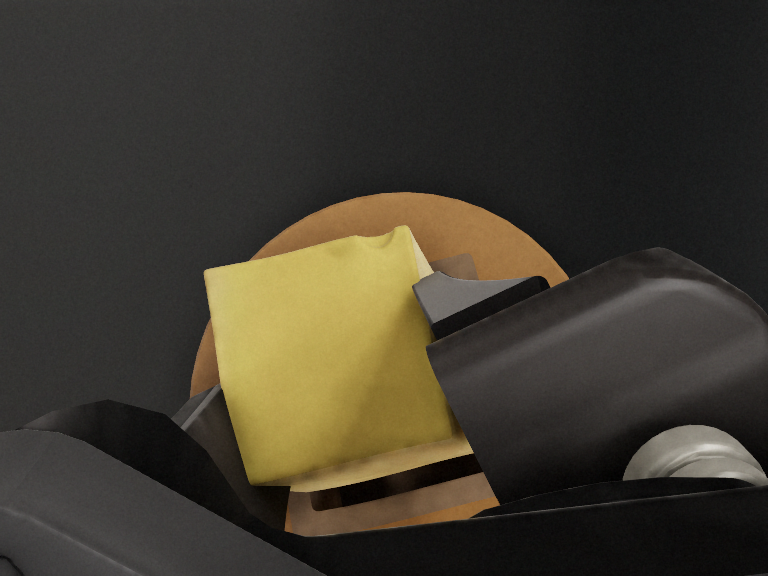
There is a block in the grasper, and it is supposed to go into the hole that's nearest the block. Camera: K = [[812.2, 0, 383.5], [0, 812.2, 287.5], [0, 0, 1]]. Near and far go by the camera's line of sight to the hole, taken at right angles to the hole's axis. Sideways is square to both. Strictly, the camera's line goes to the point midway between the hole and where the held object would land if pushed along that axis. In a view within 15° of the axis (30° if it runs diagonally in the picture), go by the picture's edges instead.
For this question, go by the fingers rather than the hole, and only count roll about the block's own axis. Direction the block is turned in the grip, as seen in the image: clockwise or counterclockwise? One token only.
clockwise
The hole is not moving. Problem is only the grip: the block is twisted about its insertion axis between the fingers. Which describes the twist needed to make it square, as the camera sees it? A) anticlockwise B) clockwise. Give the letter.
A
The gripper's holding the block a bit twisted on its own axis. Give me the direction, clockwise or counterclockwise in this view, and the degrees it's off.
Clockwise, 11°
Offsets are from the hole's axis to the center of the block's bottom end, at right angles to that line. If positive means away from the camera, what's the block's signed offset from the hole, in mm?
+2.8 mm
